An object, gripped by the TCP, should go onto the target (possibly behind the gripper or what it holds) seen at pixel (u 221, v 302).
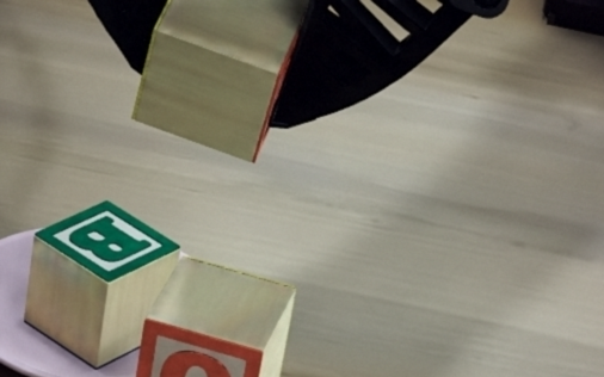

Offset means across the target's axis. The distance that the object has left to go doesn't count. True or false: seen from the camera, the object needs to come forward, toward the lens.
True
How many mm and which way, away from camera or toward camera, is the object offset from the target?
16.0 mm away from the camera.
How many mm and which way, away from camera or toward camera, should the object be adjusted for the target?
16.0 mm toward the camera.
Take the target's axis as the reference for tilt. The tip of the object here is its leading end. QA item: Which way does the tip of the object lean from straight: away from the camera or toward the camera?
The tip leans 13.3° away from the camera.
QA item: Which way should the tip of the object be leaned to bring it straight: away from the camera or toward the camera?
The tip should be leaned 13.3° toward the camera.
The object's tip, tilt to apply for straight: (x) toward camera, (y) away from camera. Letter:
x
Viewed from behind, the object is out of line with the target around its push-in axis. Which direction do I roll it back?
Clockwise
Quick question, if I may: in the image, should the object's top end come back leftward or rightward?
It should come back 4.8° leftward.
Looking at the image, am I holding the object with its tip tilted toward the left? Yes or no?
Yes
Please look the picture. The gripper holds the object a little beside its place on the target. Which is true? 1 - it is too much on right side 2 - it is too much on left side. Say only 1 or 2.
2
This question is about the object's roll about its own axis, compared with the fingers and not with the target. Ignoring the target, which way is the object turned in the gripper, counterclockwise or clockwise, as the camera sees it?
It's turned counterclockwise in the gripper.
